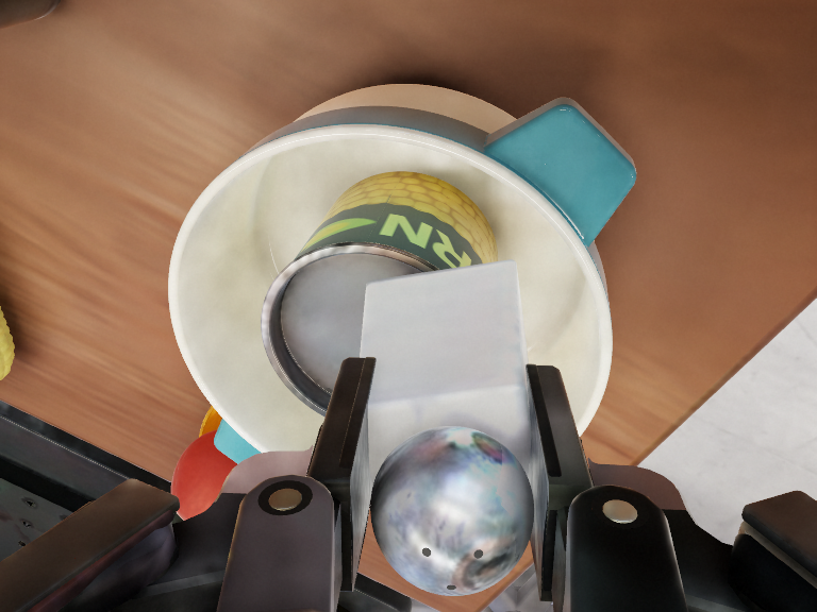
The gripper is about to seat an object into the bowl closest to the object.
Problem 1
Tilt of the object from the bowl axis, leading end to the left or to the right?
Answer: left

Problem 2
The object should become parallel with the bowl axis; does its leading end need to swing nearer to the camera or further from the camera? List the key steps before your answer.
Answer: If it were straight, the object would be seen about 35° from end-on
It's seen about 24° from end-on
Its rear end leans 35 - 24 = 11° nearer to the camera, so its leading end points further from the camera
Answer: nearer

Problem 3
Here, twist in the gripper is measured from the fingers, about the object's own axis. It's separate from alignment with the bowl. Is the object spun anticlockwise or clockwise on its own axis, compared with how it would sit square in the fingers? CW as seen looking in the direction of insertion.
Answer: anticlockwise

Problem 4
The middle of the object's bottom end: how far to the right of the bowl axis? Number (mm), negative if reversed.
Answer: 16.4

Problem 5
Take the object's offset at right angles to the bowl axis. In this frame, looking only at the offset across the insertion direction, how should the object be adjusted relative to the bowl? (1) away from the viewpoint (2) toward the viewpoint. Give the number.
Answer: 1

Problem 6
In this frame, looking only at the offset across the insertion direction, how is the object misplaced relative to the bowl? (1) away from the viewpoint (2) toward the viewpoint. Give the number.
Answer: 2

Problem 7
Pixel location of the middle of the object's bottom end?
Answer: x=450, y=330

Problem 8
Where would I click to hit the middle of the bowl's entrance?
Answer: x=378, y=349

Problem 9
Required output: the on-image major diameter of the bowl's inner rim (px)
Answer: 436

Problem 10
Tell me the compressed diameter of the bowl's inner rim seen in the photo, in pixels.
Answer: 347

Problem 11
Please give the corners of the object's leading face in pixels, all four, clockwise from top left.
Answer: x=365, y=279, x=515, y=257, x=530, y=378, x=390, y=396

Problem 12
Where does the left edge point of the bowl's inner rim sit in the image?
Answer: x=175, y=283

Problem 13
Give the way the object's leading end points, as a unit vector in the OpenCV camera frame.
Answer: [0.05, -0.38, 0.92]

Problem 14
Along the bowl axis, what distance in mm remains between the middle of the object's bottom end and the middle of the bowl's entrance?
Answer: 8.5 mm

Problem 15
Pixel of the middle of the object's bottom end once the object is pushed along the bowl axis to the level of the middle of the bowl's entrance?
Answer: x=454, y=312
